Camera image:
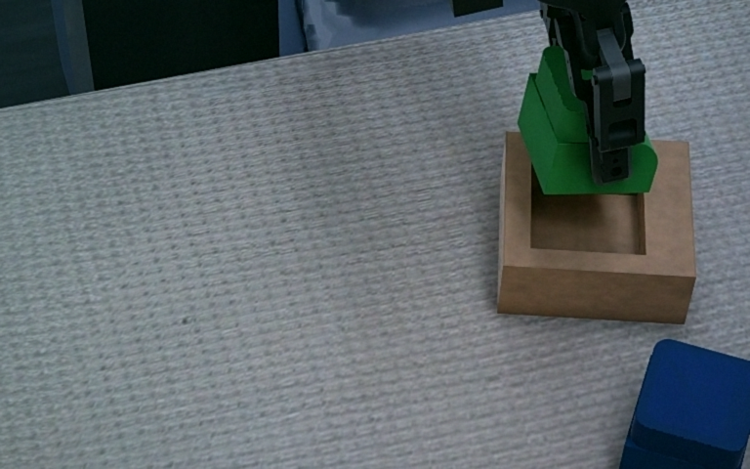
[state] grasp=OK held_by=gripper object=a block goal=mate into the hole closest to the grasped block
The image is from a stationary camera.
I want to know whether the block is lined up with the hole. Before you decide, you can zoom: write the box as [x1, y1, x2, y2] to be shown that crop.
[470, 110, 690, 330]
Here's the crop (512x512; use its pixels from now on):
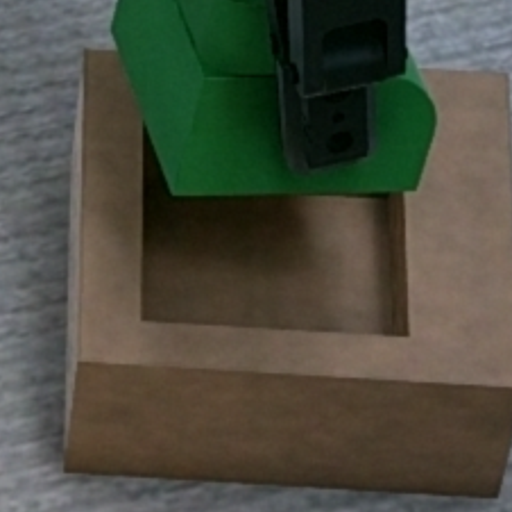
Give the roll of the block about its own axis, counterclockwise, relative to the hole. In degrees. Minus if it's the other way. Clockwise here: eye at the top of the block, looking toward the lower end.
13.5
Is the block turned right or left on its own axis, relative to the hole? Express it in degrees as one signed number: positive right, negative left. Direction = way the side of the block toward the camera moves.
13.5
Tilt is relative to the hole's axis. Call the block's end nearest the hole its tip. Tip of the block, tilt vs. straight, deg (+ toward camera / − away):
10.9°
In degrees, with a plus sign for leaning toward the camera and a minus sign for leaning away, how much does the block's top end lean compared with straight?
-10.9°
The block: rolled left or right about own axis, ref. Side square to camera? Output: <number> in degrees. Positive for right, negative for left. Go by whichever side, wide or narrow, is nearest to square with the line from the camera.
25.5
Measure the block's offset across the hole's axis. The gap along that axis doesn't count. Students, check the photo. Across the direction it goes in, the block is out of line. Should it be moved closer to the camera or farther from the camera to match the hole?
Closer
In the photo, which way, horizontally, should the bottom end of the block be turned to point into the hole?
Right
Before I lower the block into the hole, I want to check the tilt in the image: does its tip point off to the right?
No
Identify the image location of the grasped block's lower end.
[261, 108]
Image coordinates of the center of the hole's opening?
[273, 224]
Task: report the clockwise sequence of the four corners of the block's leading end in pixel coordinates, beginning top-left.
[109, 28], [345, 26], [417, 191], [172, 196]
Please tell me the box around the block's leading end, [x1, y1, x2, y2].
[109, 26, 417, 196]
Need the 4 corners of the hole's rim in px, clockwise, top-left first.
[143, 115], [402, 130], [409, 337], [140, 321]
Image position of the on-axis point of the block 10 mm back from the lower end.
[270, 77]
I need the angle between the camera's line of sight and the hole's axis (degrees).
39.5 degrees
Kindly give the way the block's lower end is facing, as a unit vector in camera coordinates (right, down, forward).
[-0.14, 0.73, 0.66]
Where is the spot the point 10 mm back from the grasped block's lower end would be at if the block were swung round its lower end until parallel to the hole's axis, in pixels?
[265, 82]
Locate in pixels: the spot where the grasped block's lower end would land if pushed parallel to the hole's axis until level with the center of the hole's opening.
[246, 201]
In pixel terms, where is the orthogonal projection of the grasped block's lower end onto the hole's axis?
[289, 132]
